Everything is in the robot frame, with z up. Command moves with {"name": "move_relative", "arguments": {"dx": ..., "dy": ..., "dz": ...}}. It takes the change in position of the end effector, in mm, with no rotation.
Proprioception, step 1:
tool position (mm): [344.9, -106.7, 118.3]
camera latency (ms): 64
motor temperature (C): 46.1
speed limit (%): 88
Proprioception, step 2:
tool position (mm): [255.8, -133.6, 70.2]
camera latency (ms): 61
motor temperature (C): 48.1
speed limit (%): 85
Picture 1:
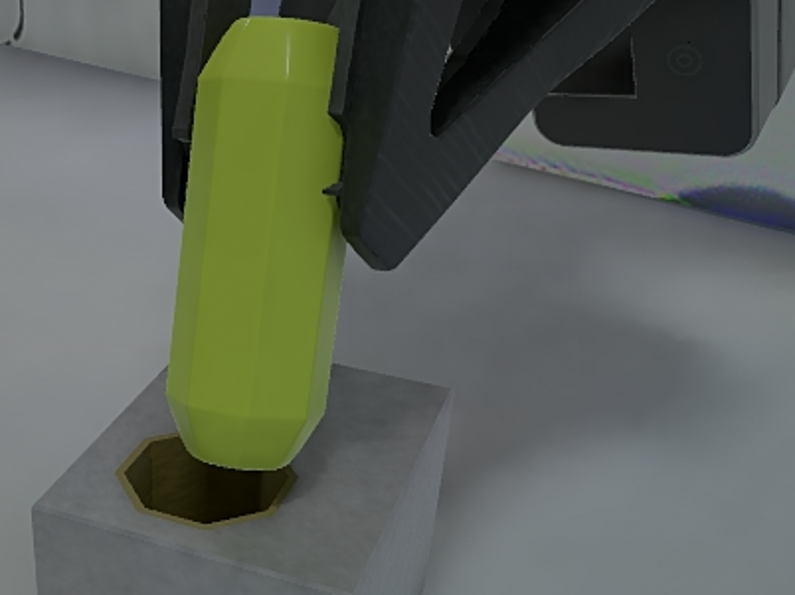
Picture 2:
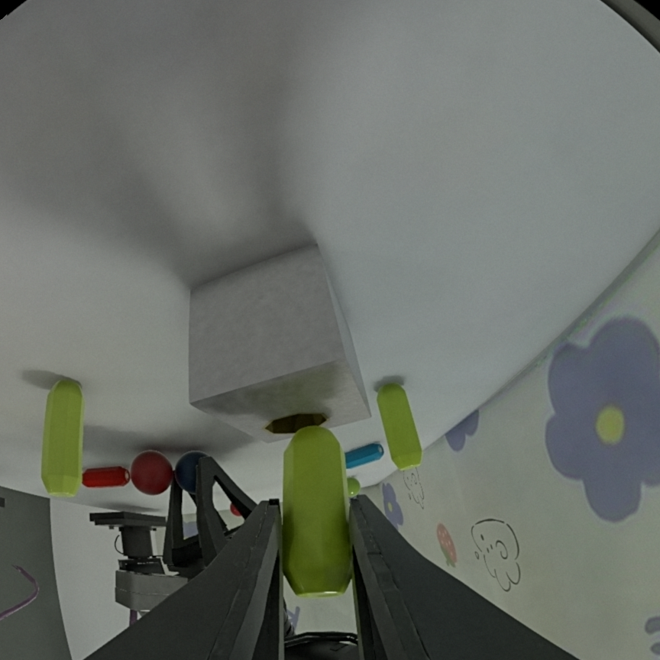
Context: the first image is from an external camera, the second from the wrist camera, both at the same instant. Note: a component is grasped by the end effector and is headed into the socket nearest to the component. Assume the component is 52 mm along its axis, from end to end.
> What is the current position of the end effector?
[255.8, -133.6, 70.2]
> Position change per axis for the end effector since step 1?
[-89.1, -26.9, -48.1]
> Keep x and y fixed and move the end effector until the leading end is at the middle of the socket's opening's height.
{"name": "move_relative", "arguments": {"dx": 0.0, "dy": 0.0, "dz": -5.1}}
